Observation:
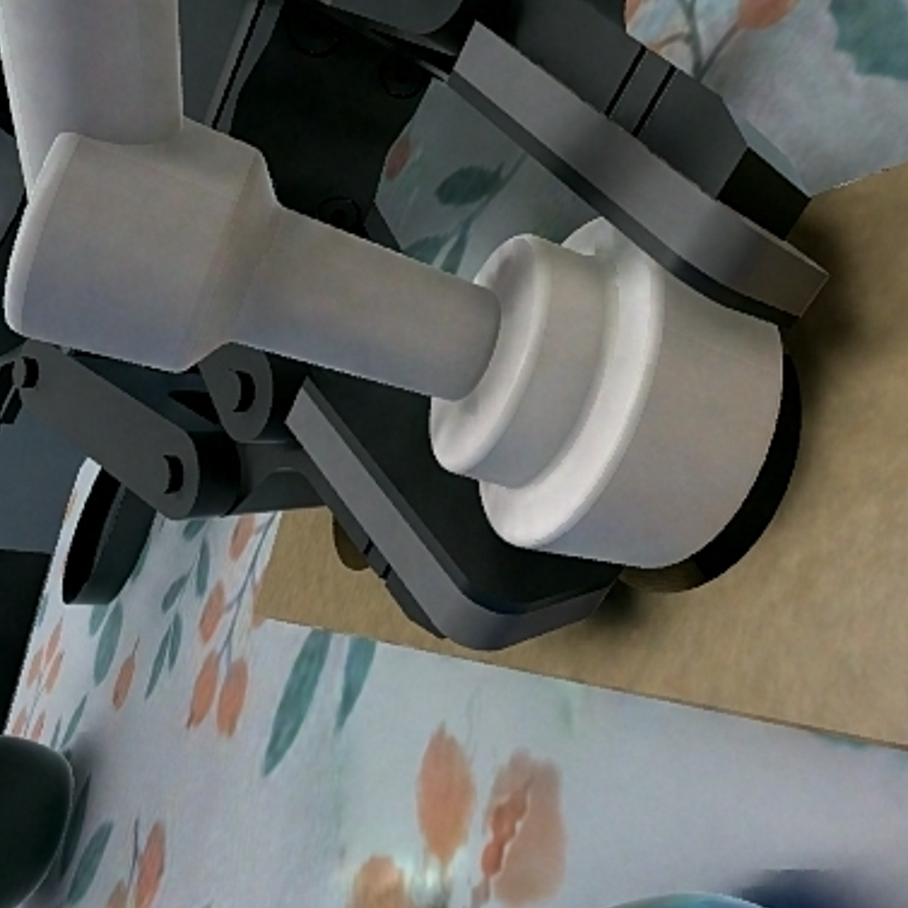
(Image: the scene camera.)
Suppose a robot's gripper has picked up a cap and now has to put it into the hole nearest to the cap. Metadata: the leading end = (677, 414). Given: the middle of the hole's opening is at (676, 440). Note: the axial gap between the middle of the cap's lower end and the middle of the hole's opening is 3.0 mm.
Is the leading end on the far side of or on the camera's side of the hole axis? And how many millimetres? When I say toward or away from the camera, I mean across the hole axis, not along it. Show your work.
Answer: Leading end at (677, 414), hole at (676, 440)
Gap along the axis ≈ 3.0 mm
Pushed straight in, it lands at (694, 421)
Its miss has a component of 10.2 px towards the camera
Scale that way ≈ 5.66 px/mm
Offset = 10.2 / 5.66 = 1.8 mm
Answer: Camera's side, 1.8 mm
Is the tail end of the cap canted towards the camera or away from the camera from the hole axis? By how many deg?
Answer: Away, 9°
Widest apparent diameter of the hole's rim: 301 px
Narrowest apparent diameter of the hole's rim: 209 px
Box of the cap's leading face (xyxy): [596, 271, 787, 568]
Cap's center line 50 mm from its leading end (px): (117, 228)
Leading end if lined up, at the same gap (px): (659, 434)
